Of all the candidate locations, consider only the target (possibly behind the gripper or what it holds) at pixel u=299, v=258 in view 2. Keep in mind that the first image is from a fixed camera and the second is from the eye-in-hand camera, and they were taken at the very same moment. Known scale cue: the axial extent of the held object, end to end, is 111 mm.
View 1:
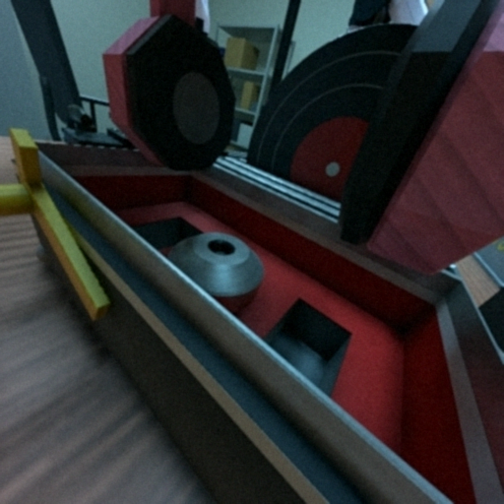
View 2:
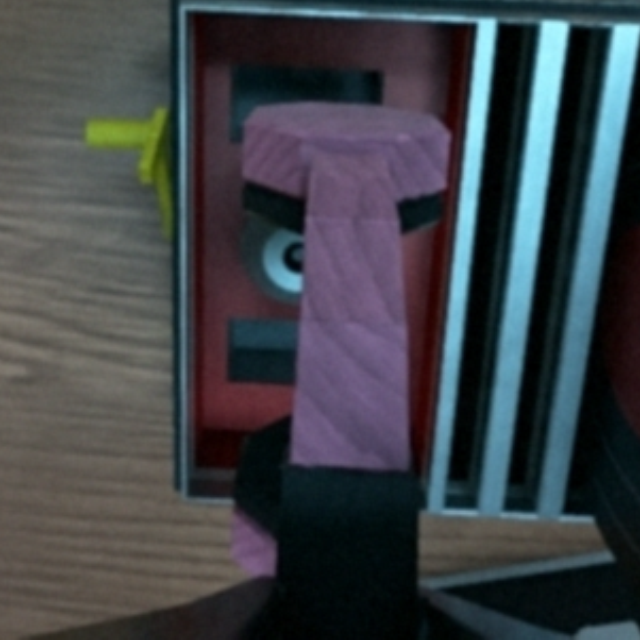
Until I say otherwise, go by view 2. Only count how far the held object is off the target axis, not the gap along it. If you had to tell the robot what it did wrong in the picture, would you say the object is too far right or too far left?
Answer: I'd say it's too far right.

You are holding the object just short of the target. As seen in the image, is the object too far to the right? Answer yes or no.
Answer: Yes

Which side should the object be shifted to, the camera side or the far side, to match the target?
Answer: The camera side, 2 mm.

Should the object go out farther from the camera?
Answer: No

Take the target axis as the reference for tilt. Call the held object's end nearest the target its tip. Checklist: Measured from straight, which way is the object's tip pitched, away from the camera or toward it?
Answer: The tip is pitched 4.5° away from the camera.

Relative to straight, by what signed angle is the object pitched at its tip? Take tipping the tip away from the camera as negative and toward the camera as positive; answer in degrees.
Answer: -4.5°

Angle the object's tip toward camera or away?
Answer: toward
